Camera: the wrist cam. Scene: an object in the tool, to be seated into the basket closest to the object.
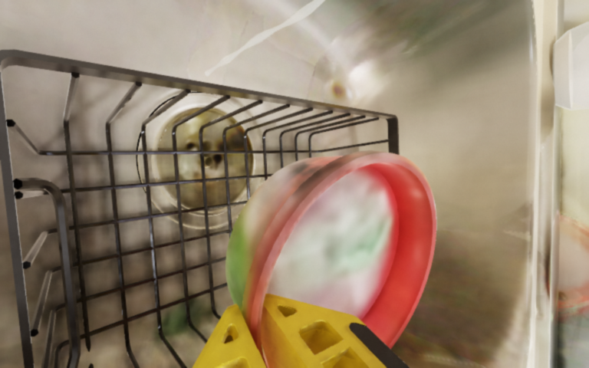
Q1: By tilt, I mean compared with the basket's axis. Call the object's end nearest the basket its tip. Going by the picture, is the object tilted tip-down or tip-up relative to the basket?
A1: tip-up
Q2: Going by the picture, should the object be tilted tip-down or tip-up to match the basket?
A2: tip-down
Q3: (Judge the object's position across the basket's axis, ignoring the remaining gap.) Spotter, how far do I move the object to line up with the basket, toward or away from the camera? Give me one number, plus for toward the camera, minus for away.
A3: -9.8 mm
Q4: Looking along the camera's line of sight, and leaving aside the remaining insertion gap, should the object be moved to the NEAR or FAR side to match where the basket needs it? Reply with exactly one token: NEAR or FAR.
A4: FAR
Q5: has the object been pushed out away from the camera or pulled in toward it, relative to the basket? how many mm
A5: pulled in toward the camera, 9.8 mm
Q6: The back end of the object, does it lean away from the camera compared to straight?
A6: No
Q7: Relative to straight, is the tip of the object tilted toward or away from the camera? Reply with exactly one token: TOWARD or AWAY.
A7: AWAY
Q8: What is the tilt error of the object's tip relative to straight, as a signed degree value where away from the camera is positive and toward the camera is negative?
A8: +4°
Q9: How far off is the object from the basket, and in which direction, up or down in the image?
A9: 7.0 mm down
